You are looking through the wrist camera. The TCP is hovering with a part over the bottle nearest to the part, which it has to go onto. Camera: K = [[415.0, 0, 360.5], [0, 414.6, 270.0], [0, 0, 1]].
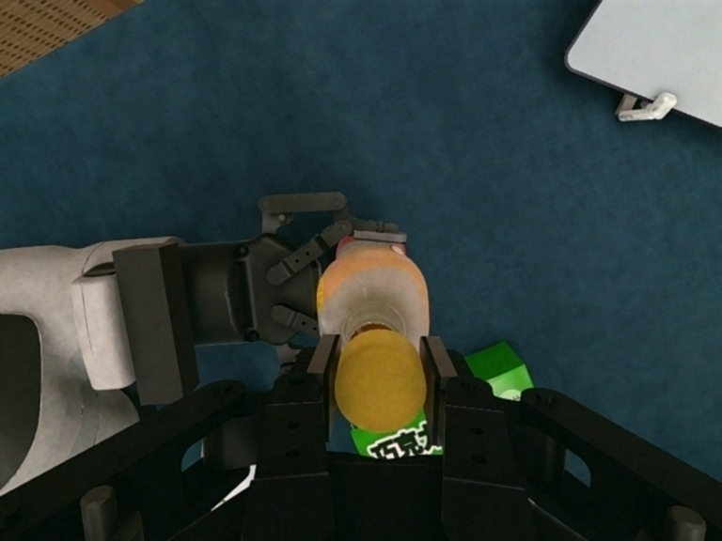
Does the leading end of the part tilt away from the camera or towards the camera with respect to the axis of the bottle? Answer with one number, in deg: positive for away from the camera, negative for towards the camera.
2

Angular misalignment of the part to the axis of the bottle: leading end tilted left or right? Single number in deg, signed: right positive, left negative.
1

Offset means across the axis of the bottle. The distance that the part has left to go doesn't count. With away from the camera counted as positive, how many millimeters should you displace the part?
2 mm

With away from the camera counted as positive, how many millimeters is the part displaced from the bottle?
-2 mm

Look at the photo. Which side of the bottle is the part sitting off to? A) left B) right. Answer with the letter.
B

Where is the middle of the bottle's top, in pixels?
[374, 348]

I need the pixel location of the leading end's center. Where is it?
[379, 368]

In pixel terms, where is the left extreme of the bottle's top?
[344, 350]

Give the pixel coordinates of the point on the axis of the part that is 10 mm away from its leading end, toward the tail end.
[380, 380]

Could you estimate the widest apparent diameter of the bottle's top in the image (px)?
60

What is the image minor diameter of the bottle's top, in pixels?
56

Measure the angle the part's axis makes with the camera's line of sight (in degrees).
24

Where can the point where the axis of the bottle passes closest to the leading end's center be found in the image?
[375, 375]

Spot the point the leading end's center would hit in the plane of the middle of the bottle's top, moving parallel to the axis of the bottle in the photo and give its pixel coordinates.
[378, 343]
